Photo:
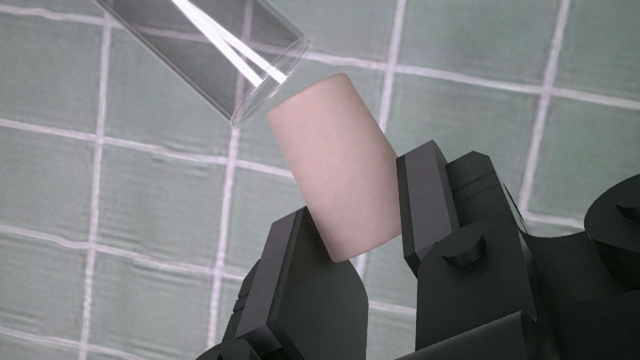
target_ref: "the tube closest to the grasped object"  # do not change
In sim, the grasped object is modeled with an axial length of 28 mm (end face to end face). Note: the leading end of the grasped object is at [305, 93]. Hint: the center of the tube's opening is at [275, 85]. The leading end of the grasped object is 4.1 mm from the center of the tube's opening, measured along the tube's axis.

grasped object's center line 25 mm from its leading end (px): [374, 222]
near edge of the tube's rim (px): [268, 80]
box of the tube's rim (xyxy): [240, 45, 309, 124]
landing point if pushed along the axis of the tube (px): [287, 77]
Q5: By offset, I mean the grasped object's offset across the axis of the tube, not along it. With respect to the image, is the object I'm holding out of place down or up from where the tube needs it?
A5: up
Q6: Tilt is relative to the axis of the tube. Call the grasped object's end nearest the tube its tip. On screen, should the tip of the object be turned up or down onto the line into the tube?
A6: down
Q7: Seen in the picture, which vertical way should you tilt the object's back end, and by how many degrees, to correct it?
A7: Up, 20°
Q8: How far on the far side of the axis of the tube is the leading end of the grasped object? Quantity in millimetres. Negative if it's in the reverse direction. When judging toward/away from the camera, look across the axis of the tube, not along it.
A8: 4
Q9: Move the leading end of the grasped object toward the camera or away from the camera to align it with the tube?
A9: toward
